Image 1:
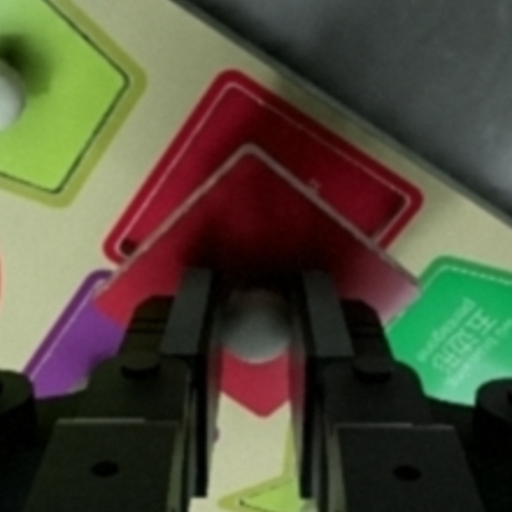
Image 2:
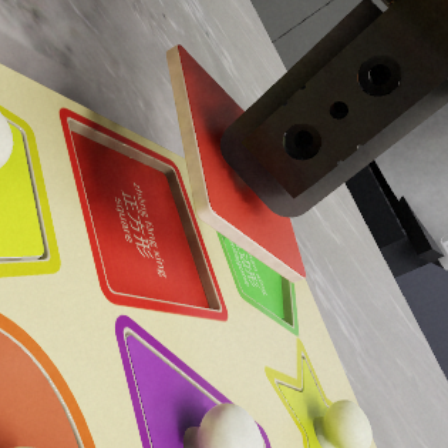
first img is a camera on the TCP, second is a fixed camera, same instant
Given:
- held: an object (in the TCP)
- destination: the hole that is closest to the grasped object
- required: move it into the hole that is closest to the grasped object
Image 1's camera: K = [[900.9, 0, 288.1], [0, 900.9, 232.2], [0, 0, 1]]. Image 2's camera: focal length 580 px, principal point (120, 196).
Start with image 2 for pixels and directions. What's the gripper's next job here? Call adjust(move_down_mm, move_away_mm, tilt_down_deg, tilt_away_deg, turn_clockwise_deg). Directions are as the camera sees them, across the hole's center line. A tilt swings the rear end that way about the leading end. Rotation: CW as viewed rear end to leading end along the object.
adjust(-0.4, 0.6, -5, 0, -9)
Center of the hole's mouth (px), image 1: (261, 224)
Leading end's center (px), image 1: (257, 287)
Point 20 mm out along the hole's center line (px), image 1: (260, 274)
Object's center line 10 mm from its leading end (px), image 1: (256, 322)
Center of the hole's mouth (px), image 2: (147, 218)
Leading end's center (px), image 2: (230, 169)
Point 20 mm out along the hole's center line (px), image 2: (215, 177)
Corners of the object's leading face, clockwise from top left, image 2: (164, 48), (254, 138), (294, 285), (195, 217)
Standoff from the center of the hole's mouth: 24.1 mm
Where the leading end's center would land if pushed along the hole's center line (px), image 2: (147, 219)
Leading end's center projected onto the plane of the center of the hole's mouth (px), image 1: (258, 226)
